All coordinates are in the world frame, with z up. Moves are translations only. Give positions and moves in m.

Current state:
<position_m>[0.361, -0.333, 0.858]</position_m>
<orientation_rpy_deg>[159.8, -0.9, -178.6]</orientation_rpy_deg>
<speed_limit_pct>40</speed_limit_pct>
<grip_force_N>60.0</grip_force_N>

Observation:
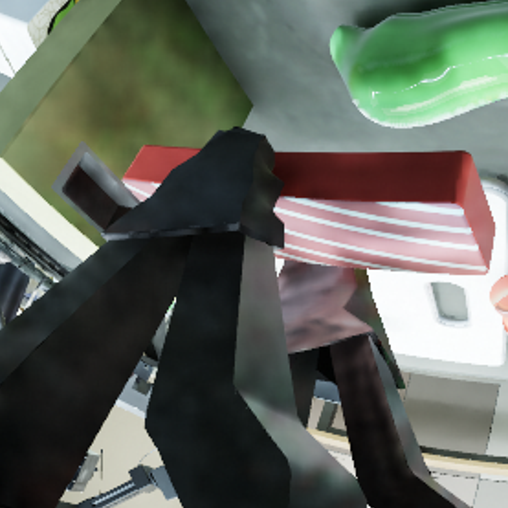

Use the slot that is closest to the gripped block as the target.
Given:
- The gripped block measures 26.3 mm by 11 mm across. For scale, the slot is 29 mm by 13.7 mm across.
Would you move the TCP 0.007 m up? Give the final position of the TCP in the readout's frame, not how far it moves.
[0.361, -0.333, 0.865]
